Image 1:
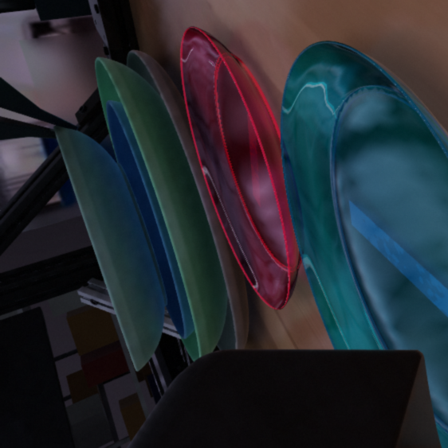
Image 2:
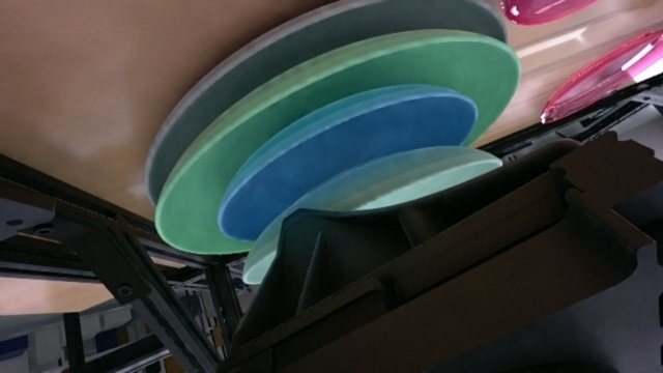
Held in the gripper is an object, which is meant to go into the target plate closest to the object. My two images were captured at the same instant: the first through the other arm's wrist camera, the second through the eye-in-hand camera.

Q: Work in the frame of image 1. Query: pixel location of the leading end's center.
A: (144, 233)
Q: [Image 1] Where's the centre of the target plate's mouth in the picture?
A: (144, 220)
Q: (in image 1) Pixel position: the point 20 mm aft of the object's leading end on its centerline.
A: (116, 242)
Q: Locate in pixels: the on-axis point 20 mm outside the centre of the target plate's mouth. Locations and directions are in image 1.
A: (116, 229)
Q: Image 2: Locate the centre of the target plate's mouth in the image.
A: (351, 185)
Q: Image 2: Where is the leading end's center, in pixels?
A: (354, 192)
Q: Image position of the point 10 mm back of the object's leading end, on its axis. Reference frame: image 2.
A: (359, 203)
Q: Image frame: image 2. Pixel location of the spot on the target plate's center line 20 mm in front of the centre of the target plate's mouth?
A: (363, 208)
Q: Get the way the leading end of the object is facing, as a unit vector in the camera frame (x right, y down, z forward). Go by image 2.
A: [-0.39, -0.87, 0.31]
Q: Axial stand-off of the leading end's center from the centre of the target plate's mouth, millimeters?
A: 3 mm
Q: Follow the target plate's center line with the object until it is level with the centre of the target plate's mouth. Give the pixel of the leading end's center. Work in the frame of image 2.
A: (353, 189)
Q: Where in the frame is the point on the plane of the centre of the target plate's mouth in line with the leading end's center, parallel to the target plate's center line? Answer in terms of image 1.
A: (148, 232)
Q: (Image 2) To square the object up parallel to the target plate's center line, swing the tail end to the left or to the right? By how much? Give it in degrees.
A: 0°
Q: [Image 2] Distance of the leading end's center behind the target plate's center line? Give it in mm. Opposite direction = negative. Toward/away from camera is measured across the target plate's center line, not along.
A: +12
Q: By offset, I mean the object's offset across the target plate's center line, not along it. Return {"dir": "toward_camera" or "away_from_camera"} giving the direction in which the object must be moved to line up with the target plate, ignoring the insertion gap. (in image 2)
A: {"dir": "toward_camera"}
